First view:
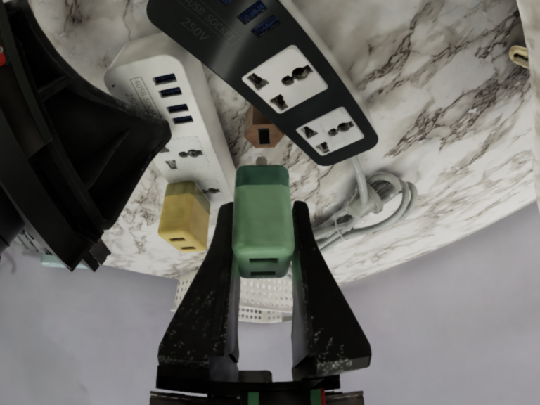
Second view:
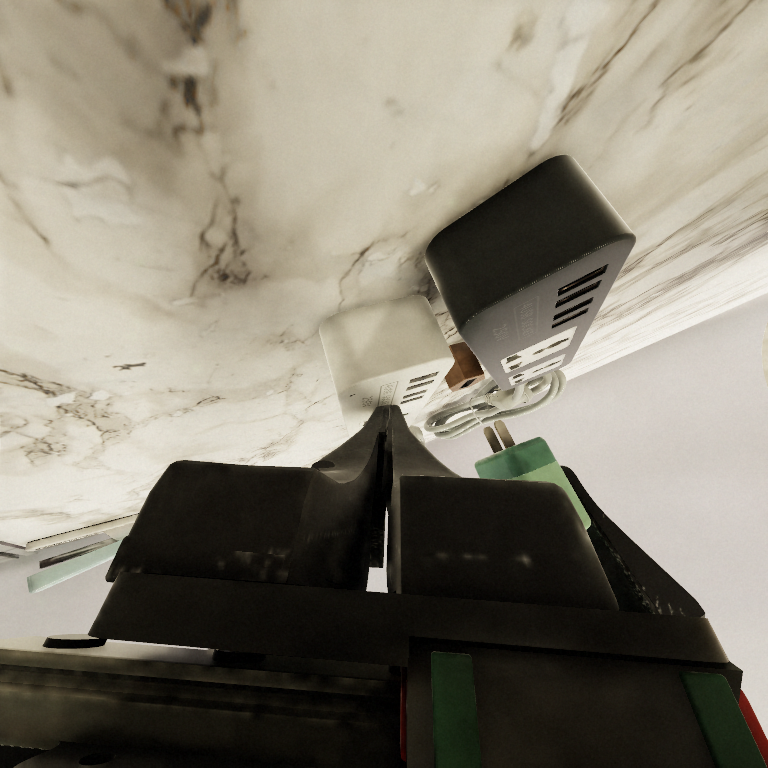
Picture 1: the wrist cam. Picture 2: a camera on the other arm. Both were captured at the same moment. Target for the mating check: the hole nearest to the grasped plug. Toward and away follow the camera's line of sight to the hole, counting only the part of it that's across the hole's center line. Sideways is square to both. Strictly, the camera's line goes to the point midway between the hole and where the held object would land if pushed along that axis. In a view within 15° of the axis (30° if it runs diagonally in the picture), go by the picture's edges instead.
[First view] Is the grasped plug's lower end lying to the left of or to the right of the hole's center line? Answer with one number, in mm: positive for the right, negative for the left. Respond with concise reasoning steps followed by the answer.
Leading end at (261, 164), hole at (264, 136)
Gap along the axis ≈ 29.7 mm
Pushed straight in, it lands at (261, 128)
Its miss has a component of 2.6 px to the left
Scale that way ≈ 1.53 px/mm
Offset = 2.6 / 1.53 = 1.7 mm
Final answer: -1.7
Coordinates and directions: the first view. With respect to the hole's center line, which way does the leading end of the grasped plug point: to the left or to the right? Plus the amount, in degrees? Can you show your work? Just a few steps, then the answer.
Leading end at (261, 164)
50 mm back along its center line: (262, 244)
If it were straight, that would be at (261, 246)
The difference has a component of 1.6 px to the right
At about 2.05 px/mm, that's 1.6 / 2.05 = 0.8 mm
Its tail end leans asin(0.8 / 50) = 1° that way, so its leading end points to the left
Final answer: left, 1°
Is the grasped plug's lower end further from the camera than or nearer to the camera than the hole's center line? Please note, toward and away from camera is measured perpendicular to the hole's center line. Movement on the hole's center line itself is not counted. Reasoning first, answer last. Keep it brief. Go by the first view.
The first view: leading end at (261, 164), hole at (264, 136)
The second view: leading end at (491, 423), hole at (467, 383)
Let g be the gap along the axis, d the offset away from the first view's camera, and s the offset to the right in the first view
s ≈ -1.7 mm
In the first view it looks 16.1 mm out along the axis: 0.73 g + 0.68 d = 16.1
In the second view it looks 27.3 mm out along the axis: 0.98 g + 0.18 d + 0.12 s = 27.3
Solving: g = 29.5 mm, d = -8.0 mm
Final answer: nearer
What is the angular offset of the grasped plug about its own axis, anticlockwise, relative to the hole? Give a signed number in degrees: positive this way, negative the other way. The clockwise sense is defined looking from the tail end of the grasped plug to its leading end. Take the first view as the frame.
-4
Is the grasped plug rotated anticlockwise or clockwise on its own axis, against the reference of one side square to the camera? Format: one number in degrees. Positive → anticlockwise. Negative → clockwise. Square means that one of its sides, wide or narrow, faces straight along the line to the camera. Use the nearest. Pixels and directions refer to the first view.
-1
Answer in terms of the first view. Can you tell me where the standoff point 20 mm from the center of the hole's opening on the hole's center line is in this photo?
(264, 160)
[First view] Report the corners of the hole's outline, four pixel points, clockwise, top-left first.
(258, 129), (268, 128), (269, 143), (259, 144)
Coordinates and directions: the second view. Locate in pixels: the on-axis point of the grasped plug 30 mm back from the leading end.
(516, 473)
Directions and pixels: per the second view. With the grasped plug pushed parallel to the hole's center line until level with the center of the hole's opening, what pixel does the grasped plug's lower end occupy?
(471, 379)
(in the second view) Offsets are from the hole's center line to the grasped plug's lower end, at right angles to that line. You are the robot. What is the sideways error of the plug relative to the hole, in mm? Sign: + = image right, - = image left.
+3.0 mm
